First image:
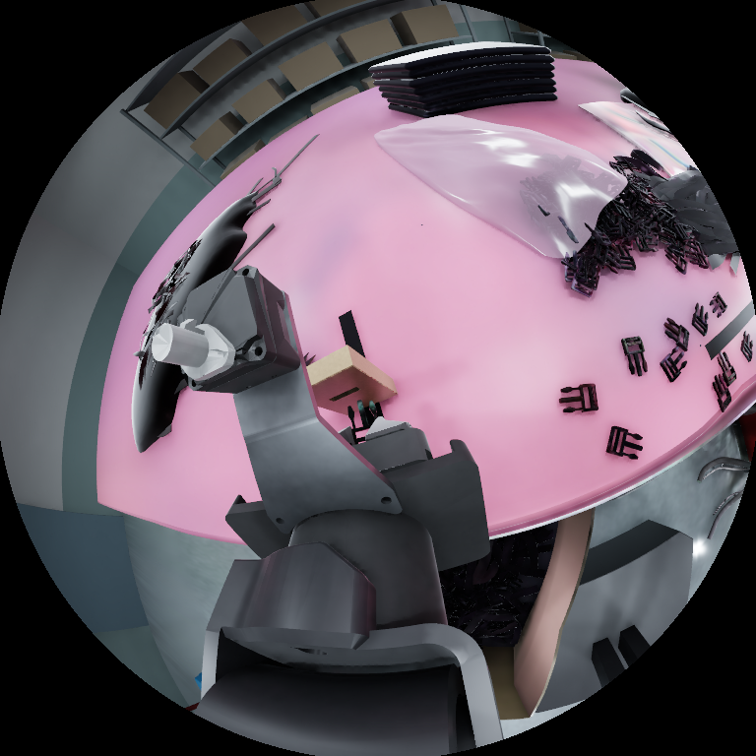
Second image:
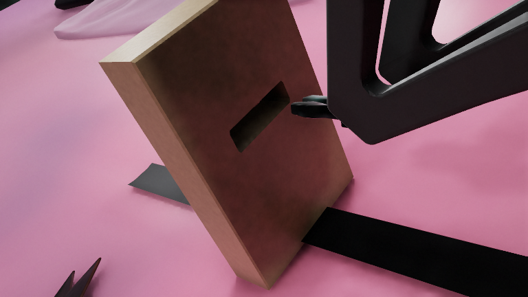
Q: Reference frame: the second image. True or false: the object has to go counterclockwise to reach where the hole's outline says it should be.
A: True.
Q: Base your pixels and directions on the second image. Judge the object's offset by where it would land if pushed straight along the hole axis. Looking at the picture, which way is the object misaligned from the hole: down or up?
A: Up
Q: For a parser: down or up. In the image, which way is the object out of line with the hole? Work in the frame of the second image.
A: up
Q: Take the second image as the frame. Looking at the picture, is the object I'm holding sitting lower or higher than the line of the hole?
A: higher
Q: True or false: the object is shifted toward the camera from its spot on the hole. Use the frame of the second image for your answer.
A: False
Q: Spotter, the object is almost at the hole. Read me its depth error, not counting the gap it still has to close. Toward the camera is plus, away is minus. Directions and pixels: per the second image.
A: -8.6 mm
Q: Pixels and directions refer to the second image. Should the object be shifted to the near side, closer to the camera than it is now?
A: Yes
